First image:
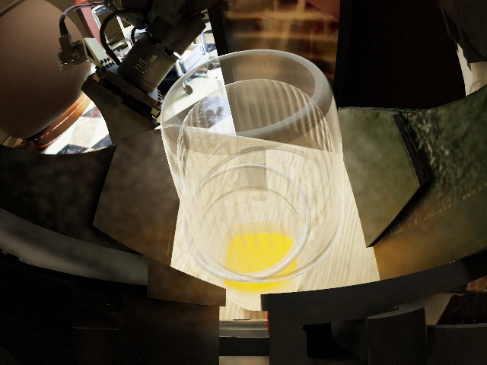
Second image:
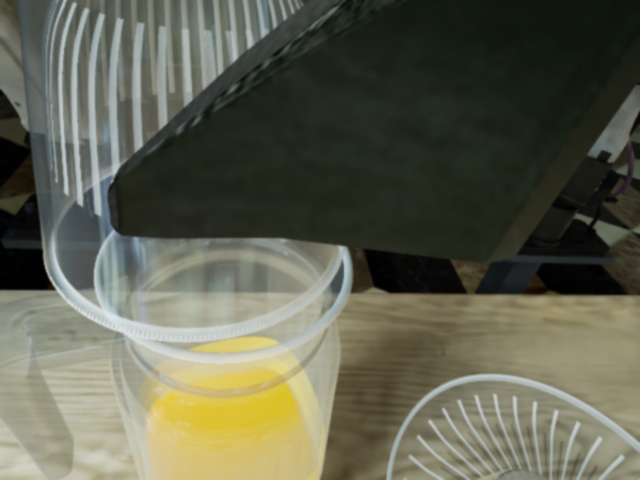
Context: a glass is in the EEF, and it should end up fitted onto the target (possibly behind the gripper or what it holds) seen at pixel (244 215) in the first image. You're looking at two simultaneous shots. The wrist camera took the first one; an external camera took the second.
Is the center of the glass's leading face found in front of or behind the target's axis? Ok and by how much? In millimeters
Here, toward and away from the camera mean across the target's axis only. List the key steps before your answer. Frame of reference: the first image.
The first image: lower end at (265, 205), target at (244, 215)
The second image: lower end at (207, 224), target at (231, 253)
Let g be the gap along the axis, d the offset away from the first image's camera, and s the offset to the right in the first image
s ≈ 12.9 mm
In the first image it looks 2.0 mm out along the axis: 0.45 g + 0.89 d - 0.09 s = 2.0
In the second image it looks 8.9 mm out along the axis: 0.74 g - 0.3 d + 0.6 s = 8.9
Solving: g = 2.5 mm, d = 2.3 mm
Answer: behind, 2.3 mm
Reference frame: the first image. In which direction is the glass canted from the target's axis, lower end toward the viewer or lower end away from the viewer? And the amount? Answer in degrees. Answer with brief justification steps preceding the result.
If it were straight, the glass would be seen about 28° from end-on
It's seen about 30° from end-on
Its upper end leans 30 - 28 = 2° away from the viewer, so its lower end points toward the viewer
Answer: toward, 2 deg
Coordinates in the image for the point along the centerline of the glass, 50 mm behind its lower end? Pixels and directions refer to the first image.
(253, 143)
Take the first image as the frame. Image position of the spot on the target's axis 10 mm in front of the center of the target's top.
(242, 207)
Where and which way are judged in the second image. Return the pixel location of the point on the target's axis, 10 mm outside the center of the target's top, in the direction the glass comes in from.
(232, 227)
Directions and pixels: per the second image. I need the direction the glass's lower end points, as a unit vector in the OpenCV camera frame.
[-0.13, 0.74, 0.66]
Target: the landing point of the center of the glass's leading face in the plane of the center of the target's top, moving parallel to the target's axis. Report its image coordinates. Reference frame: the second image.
(207, 231)
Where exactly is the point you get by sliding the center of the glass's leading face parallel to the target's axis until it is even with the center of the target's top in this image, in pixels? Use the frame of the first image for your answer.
(265, 207)
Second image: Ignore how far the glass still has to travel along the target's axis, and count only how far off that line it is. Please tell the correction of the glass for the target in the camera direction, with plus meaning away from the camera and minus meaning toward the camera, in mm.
-10.8 mm
